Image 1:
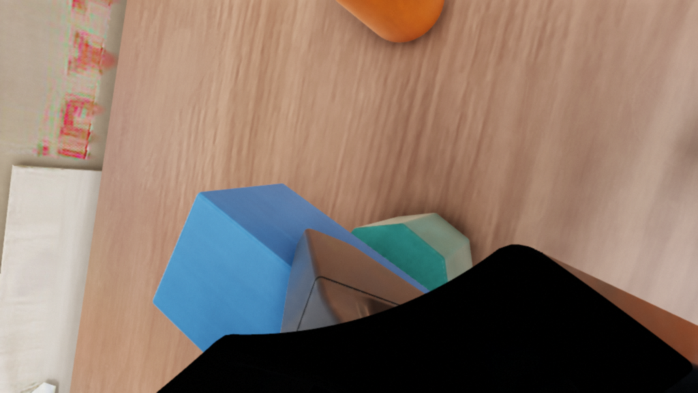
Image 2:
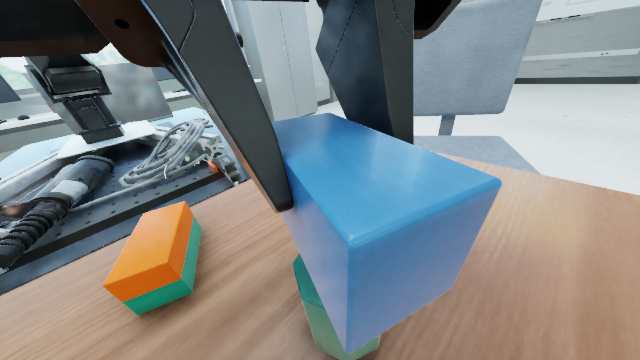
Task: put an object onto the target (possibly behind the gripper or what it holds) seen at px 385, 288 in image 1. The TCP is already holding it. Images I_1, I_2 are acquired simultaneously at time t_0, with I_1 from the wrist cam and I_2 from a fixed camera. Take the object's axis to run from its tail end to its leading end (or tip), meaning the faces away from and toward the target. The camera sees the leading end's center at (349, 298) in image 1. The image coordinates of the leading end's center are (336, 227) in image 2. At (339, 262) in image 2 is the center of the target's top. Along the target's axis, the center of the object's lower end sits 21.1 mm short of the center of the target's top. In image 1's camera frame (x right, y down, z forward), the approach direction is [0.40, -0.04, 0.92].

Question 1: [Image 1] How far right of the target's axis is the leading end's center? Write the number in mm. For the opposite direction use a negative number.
-1.7
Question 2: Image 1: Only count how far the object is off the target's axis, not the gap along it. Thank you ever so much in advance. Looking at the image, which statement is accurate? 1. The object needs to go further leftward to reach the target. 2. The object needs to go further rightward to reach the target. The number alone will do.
2
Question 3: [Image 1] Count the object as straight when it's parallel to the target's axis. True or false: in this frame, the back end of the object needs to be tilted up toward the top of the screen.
True
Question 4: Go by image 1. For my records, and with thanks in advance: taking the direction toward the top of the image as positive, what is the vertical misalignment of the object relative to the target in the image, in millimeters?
+2.1 mm
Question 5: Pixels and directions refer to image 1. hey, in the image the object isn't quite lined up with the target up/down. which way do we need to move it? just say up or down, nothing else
down
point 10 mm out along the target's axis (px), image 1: (372, 296)
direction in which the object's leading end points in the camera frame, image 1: [0.44, -0.09, 0.89]
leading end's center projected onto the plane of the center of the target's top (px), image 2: (340, 268)
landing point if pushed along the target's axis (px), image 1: (379, 280)
